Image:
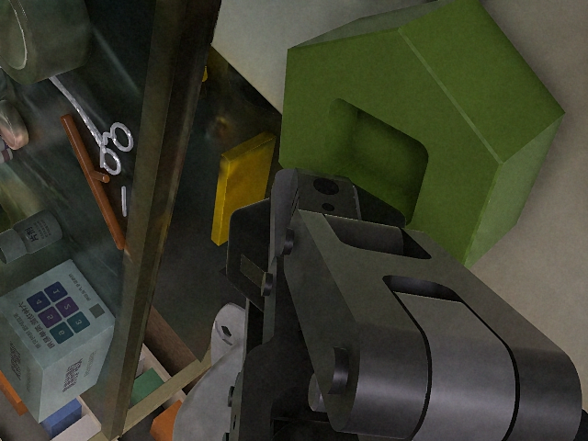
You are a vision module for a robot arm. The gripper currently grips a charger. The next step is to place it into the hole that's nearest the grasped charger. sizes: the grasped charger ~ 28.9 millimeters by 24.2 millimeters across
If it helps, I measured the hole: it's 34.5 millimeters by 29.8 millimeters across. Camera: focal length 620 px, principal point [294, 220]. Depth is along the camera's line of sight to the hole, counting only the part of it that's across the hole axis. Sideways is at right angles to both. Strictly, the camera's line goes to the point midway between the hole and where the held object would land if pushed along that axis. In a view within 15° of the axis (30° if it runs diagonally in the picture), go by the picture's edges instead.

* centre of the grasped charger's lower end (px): [366, 225]
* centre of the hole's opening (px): [370, 163]
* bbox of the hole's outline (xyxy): [320, 93, 432, 231]
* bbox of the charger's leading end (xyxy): [328, 171, 411, 280]
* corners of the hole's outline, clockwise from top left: [331, 93], [432, 148], [408, 231], [320, 175]
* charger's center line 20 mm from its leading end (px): [317, 247]
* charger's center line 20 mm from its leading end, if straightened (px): [321, 259]
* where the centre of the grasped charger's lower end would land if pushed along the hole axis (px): [381, 215]
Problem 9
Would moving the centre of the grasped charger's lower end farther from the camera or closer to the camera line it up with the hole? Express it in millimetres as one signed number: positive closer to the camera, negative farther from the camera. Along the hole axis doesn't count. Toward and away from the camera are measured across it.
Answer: 9.2
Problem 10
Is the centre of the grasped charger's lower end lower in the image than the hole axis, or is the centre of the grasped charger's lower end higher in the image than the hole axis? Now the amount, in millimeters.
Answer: 14.2 mm lower
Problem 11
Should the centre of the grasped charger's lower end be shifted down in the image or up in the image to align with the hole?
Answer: up
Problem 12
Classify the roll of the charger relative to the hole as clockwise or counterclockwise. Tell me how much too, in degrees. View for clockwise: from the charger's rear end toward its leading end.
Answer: 6 degrees counterclockwise
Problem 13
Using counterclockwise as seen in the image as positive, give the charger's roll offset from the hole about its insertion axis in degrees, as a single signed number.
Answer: 6
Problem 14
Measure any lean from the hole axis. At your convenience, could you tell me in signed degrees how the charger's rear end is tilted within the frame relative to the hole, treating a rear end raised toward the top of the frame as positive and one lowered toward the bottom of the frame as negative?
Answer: +10°
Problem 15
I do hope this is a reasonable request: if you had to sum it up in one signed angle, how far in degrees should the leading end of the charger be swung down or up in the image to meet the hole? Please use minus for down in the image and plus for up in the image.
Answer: +10°
